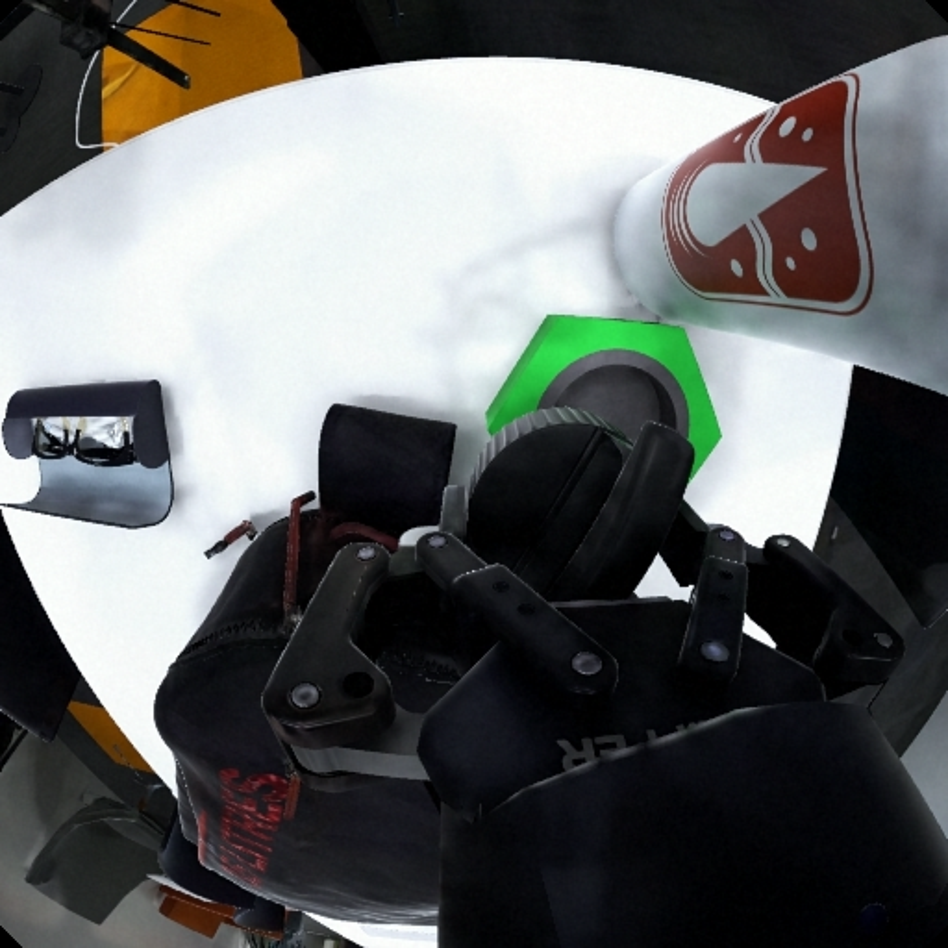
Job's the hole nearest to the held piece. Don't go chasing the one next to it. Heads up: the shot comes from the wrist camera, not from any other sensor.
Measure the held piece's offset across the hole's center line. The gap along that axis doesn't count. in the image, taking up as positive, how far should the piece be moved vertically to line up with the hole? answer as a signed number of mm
+8.0 mm

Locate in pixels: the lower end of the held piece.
(556, 490)

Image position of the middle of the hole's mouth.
(614, 432)

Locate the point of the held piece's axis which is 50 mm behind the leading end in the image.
(584, 562)

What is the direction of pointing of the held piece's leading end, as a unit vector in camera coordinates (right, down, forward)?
[0.00, -0.39, 0.92]

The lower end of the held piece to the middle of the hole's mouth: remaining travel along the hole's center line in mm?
52.8 mm

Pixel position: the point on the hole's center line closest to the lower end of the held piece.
(652, 471)
